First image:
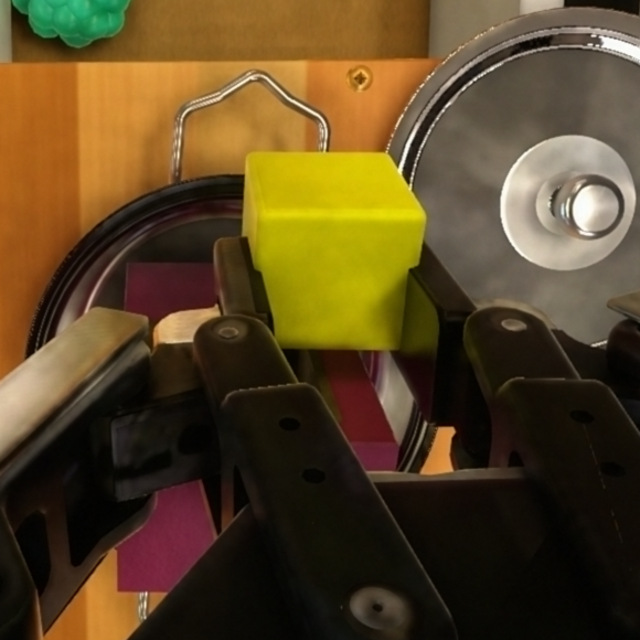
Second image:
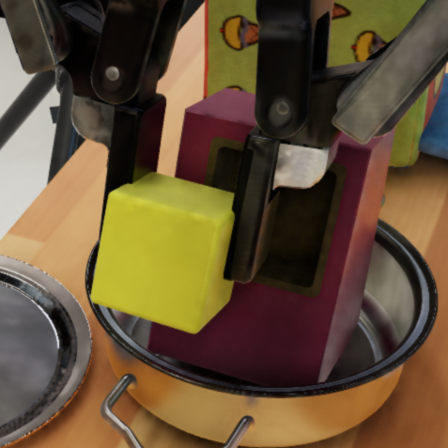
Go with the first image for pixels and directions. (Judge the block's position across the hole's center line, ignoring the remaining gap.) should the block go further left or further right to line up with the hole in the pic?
further left
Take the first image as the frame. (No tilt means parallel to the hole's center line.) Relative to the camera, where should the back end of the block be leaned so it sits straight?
Away from the camera
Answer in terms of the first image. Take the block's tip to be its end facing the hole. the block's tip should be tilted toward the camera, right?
yes
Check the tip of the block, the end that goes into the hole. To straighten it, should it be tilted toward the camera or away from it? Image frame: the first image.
Toward the camera
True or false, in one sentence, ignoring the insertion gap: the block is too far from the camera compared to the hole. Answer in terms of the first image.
True, it is too far from the camera.
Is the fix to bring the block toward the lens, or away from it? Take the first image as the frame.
Toward the lens, 10 mm.
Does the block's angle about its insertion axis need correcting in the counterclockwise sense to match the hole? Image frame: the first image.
Yes.
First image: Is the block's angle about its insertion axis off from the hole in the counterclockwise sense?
No.
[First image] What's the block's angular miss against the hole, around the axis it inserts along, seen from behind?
2 degrees clockwise
